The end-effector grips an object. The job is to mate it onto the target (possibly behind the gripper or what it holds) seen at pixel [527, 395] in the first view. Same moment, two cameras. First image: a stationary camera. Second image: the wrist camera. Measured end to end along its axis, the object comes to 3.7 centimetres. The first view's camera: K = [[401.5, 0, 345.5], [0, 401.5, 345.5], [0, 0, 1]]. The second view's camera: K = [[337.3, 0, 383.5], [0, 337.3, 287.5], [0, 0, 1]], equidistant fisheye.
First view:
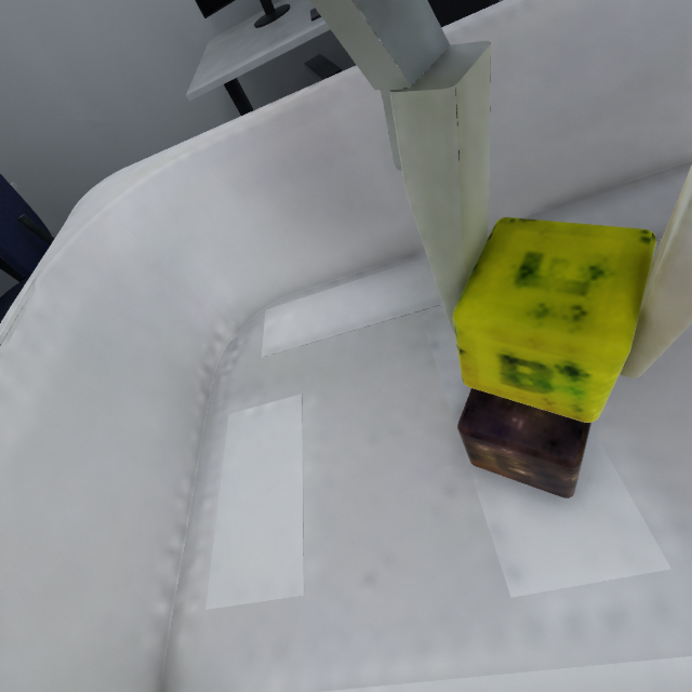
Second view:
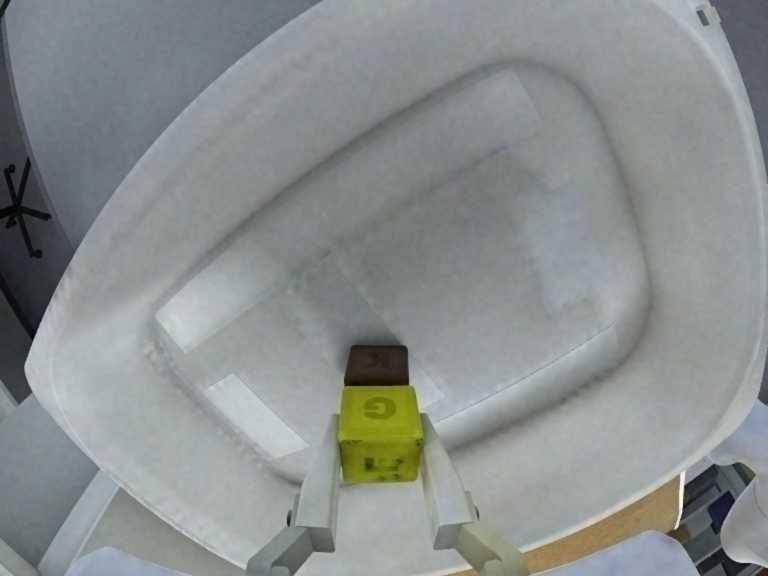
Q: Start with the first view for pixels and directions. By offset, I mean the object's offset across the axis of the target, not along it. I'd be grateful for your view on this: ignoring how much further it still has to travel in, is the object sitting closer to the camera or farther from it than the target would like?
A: farther
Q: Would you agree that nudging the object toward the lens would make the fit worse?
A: No
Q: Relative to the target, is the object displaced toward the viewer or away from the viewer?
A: Away from the viewer
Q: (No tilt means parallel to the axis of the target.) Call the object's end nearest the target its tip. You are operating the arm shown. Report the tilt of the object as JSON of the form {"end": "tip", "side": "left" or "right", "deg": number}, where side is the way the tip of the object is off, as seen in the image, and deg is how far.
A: {"end": "tip", "side": "left", "deg": 4}
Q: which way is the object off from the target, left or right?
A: right
